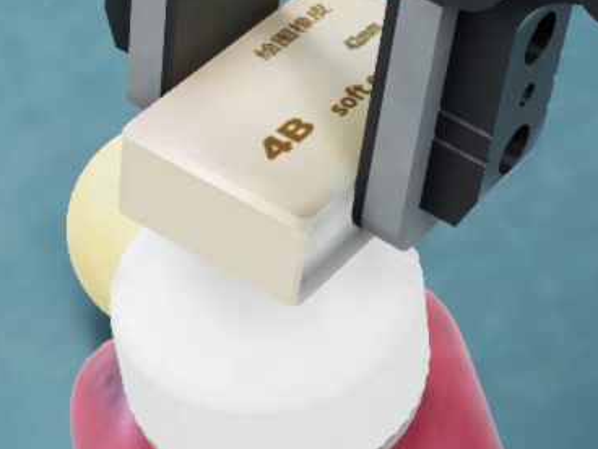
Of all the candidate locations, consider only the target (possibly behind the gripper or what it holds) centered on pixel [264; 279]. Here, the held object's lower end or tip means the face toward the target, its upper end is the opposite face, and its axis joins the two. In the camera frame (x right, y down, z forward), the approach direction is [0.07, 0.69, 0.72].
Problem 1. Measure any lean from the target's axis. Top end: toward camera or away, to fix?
toward
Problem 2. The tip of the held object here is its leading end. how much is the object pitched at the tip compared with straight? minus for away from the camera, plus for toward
+4.3°
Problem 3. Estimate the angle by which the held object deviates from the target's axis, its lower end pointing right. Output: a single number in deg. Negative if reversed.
-11.4
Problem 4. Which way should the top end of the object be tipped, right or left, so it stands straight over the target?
It should be tipped left.
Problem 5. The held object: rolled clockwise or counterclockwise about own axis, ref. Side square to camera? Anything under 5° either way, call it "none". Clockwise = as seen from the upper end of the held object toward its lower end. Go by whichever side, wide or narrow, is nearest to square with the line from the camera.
clockwise
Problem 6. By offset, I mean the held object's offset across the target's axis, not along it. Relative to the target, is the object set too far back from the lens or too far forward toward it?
Too far back from the lens, 7.5 mm.
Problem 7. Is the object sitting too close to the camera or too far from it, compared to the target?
Too far
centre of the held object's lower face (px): (306, 168)
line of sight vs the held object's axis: 49.5°
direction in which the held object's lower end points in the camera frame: [-0.11, 0.75, 0.65]
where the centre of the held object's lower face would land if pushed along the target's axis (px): (313, 228)
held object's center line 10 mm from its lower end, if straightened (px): (300, 111)
